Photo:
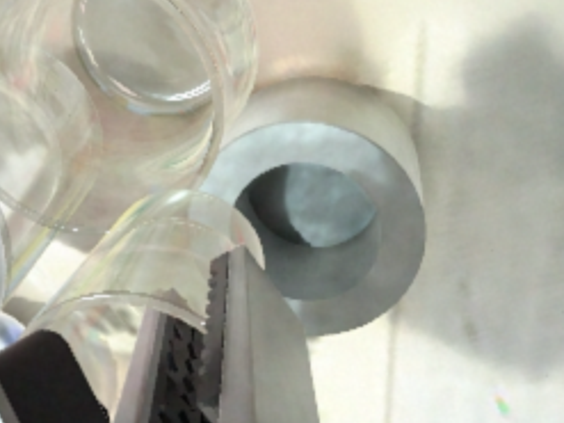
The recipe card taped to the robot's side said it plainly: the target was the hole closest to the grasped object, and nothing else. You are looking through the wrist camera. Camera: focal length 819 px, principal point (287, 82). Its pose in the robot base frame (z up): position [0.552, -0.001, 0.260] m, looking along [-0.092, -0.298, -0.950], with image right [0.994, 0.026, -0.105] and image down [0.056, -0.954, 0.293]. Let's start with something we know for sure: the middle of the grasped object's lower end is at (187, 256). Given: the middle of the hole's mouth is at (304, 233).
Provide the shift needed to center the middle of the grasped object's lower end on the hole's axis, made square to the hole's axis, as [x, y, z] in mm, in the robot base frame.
[26.1, -12.0, 0.0]
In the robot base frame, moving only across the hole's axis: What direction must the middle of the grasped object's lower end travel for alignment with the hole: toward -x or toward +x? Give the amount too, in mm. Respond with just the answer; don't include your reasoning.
+x, 26 mm
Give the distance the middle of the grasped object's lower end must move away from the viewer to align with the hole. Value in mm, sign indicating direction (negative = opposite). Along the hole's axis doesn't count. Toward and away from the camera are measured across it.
5
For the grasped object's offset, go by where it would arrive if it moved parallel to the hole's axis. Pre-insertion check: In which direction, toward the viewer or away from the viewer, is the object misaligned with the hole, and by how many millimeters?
Toward the viewer, 5 mm
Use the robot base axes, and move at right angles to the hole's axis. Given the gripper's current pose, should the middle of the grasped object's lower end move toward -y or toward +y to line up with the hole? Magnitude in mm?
-y, 12 mm
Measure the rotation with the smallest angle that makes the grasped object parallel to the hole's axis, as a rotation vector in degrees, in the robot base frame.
[0, -2, 0]
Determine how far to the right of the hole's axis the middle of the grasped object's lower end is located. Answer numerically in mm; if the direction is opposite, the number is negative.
-28
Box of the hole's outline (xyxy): [229, 162, 381, 300]
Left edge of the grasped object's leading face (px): (113, 235)
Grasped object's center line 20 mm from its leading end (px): (170, 301)
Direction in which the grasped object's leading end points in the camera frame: [0.07, -0.30, 0.95]
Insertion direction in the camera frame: [0.10, -0.29, 0.95]
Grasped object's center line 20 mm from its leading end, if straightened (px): (168, 300)
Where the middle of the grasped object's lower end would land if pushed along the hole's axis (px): (217, 190)
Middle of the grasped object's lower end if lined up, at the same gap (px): (291, 307)
